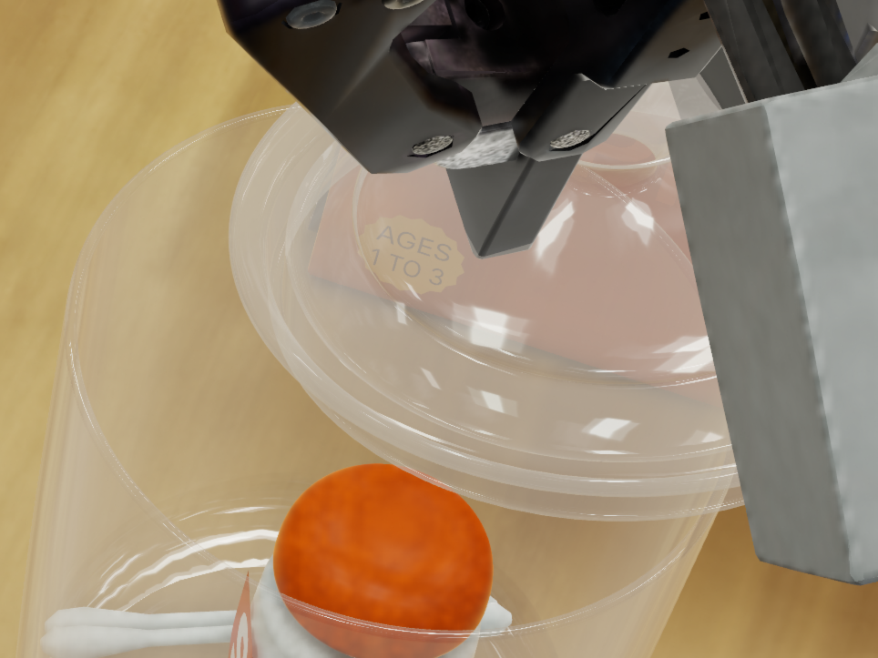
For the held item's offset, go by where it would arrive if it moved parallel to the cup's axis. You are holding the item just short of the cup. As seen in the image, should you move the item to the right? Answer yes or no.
No
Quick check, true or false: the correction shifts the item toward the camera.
True
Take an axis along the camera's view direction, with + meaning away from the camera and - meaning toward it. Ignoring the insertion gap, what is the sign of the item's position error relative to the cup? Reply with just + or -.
+
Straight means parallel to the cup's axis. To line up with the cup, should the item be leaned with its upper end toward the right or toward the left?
Its upper end should be leaned toward the right.
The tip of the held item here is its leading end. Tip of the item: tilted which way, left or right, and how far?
10.9° to the right
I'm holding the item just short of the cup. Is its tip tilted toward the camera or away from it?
Toward the camera.
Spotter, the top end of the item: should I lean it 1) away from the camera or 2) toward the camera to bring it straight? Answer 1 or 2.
2
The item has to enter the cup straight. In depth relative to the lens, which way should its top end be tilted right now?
Toward the lens
